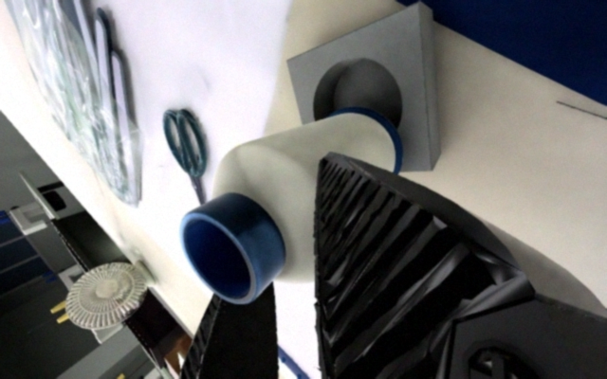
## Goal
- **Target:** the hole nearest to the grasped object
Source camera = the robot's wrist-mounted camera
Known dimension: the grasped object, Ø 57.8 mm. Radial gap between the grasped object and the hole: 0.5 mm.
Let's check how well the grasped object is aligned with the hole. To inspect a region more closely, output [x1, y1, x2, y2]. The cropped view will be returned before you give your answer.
[180, 20, 490, 330]
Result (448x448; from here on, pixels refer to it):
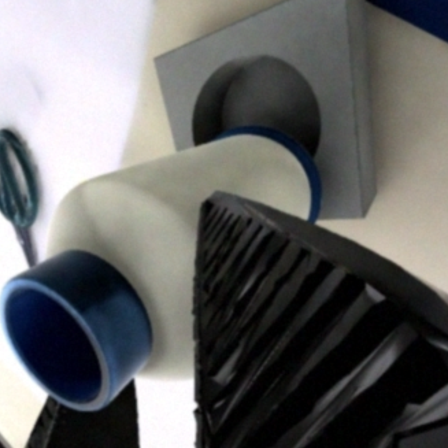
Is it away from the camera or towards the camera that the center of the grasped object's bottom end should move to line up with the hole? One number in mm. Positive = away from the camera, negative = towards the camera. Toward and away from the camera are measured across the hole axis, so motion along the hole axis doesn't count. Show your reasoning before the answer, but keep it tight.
Leading end at (251, 194), hole at (249, 132)
Gap along the axis ≈ 8.8 mm
Pushed straight in, it lands at (259, 188)
Its miss has a component of 17.8 px away from the camera
Scale that way ≈ 2.11 px/mm
Offset = 17.8 / 2.11 = 8.4 mm
=> -8.4
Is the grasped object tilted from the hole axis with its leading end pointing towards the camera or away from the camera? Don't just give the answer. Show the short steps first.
If it were straight, the grasped object would be seen about 30° from end-on
It's seen about 23° from end-on
Its back end leans 30 - 23 = 7° towards the camera, so its leading end points away from the camera
=> away
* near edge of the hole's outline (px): (312, 90)
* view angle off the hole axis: 26°
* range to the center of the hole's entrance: 15.8 cm
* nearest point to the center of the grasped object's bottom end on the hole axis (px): (240, 135)
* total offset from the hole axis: 25.4 mm
